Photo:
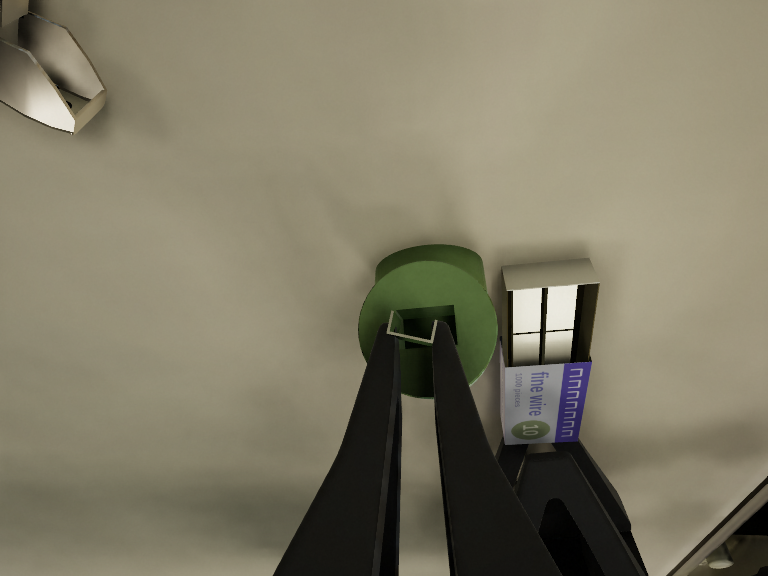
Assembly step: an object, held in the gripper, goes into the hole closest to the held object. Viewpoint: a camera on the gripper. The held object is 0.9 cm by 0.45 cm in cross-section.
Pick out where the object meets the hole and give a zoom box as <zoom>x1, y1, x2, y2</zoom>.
<zoom>340, 260, 490, 410</zoom>
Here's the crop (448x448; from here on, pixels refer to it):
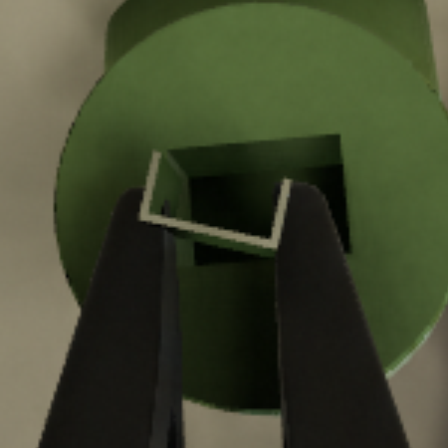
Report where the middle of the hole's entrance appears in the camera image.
(257, 200)
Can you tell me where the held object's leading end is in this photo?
(226, 219)
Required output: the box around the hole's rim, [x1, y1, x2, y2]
[166, 133, 351, 267]
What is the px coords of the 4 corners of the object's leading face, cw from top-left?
(177, 179), (287, 203), (276, 258), (165, 234)
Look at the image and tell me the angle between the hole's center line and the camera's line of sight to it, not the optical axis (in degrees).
9
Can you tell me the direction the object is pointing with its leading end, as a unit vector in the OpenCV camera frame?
[0.09, 0.14, 0.99]
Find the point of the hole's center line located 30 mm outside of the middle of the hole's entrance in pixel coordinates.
(220, 131)
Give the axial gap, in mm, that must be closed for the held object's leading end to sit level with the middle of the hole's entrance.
Unclear from nearly end-on: probably 0 to 6 mm. A side view would settle it.
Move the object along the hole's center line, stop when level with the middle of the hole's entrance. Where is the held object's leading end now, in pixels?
(229, 223)
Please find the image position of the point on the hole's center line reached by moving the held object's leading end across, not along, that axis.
(254, 195)
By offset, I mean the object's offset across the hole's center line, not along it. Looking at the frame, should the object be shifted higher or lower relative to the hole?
Higher
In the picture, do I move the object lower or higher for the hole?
Move it higher in the picture.
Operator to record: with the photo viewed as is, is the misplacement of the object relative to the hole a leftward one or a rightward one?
Leftward
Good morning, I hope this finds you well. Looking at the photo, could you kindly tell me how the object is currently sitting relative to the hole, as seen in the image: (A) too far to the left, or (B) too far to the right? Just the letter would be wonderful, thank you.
A
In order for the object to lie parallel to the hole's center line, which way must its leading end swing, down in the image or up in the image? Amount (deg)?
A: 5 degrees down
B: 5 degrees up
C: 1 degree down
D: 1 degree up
A
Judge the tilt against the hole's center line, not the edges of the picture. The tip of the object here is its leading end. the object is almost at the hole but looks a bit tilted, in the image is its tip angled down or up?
its tip is angled up.
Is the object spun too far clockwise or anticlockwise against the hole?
clockwise
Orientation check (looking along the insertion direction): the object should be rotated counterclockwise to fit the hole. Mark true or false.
True
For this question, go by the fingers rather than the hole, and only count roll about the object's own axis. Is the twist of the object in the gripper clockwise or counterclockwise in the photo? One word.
clockwise
